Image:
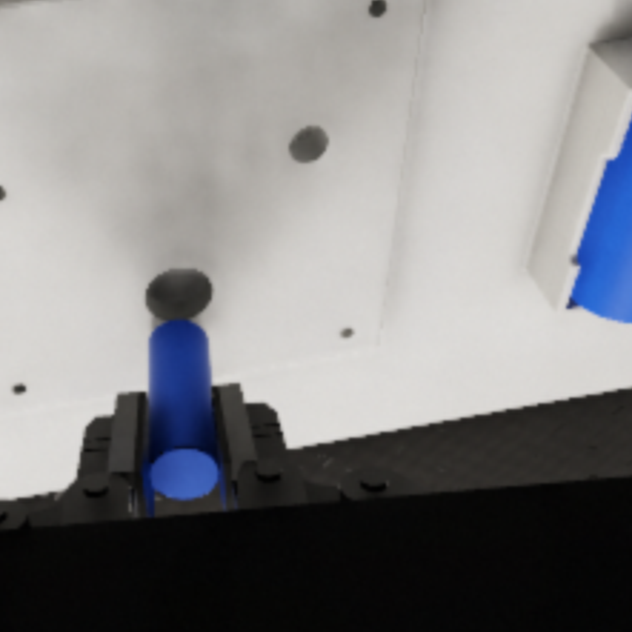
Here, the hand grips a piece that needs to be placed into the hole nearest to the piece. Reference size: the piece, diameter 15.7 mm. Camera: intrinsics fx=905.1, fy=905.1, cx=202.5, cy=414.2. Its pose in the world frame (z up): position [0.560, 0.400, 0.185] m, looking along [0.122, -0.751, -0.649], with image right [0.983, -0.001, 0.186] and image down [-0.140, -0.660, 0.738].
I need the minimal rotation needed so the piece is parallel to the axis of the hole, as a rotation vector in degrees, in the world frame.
[9, 8, 0]
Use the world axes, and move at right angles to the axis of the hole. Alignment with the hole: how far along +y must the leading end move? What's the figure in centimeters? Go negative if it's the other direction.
+1.13
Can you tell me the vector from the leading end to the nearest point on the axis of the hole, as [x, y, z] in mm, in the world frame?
[1.4, 11.3, 0.0]
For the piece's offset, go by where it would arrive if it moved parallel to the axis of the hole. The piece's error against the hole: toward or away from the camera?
Away
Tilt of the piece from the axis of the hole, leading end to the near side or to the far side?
Far side
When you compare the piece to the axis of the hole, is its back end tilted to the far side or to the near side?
Near side
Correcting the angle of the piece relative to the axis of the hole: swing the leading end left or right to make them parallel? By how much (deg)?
Left, 6 degrees
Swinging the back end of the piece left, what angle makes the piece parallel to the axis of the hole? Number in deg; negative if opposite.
-6
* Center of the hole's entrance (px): (179, 295)
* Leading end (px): (178, 344)
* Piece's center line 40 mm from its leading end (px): (183, 446)
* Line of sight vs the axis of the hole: 42 degrees
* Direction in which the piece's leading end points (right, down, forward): [-0.05, -0.63, 0.77]
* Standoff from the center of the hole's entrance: 0.57 cm
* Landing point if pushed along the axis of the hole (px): (174, 329)
